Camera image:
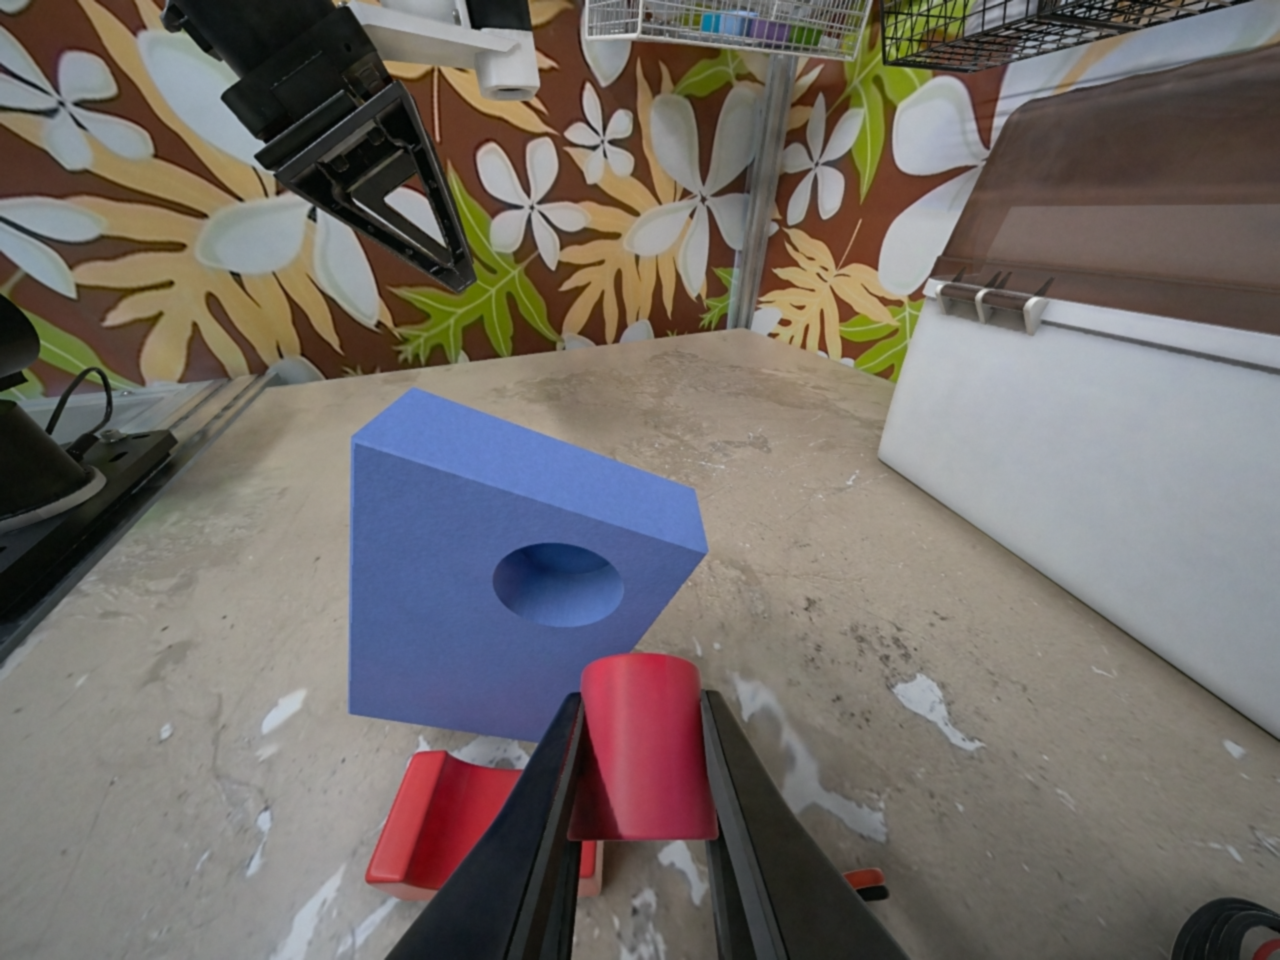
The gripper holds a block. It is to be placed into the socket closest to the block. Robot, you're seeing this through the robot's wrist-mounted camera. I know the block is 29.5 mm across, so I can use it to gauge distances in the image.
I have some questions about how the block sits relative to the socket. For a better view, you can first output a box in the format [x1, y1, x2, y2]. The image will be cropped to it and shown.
[460, 430, 870, 840]
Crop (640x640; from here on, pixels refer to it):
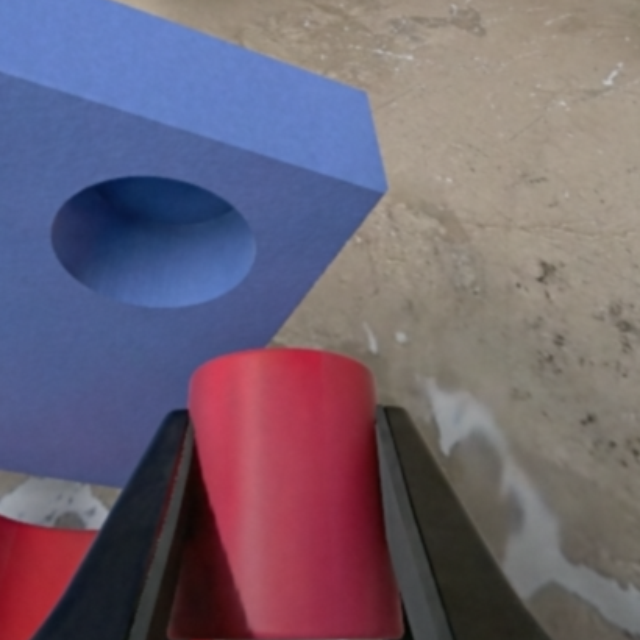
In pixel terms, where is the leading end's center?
(282, 379)
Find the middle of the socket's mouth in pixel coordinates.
(154, 248)
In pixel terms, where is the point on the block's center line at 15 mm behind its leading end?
(284, 491)
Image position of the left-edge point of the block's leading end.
(190, 376)
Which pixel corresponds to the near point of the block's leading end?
(294, 345)
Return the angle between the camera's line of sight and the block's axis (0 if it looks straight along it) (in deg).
73
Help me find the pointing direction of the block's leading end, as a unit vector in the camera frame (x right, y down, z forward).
[-0.01, -0.72, 0.69]
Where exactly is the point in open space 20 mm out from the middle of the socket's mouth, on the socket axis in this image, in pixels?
(130, 373)
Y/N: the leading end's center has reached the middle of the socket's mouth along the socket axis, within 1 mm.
no
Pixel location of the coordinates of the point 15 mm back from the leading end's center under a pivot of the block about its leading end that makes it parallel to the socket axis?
(285, 485)
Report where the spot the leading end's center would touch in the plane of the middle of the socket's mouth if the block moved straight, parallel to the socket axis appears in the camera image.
(281, 314)
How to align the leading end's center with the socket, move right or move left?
left
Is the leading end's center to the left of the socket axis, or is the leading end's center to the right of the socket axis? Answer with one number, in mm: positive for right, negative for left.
+21.8
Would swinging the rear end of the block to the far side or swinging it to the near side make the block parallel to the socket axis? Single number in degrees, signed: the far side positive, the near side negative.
-11
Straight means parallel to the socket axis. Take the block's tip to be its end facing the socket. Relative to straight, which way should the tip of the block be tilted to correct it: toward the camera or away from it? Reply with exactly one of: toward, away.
away
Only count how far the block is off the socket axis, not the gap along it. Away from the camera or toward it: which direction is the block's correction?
Toward the camera.
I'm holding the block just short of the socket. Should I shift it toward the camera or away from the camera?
I should shift it toward the camera.
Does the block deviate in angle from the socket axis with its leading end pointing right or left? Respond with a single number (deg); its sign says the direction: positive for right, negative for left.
-1
